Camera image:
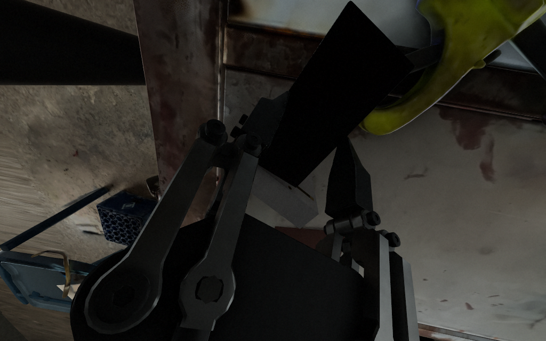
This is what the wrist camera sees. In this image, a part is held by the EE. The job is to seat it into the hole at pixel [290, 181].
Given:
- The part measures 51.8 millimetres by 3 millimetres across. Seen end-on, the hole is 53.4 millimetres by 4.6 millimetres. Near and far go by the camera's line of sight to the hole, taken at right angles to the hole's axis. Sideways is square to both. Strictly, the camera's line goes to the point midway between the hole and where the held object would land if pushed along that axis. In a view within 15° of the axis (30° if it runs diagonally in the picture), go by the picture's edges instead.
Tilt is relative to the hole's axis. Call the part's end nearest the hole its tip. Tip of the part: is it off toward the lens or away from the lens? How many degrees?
Away from the lens, 6°
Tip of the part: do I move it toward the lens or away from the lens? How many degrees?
Toward the lens, 6°
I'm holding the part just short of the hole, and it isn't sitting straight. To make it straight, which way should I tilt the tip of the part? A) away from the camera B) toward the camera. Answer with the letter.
B
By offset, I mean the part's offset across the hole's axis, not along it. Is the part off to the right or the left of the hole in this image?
The left
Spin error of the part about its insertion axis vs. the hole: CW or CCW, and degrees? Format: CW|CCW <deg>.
CCW 6
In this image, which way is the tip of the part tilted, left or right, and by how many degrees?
Right, 3 degrees
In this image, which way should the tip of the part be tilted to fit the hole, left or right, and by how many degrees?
Left, 3 degrees
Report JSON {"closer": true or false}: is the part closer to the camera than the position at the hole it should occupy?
{"closer": true}
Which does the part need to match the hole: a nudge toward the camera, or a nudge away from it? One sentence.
It needs a nudge away from the camera.
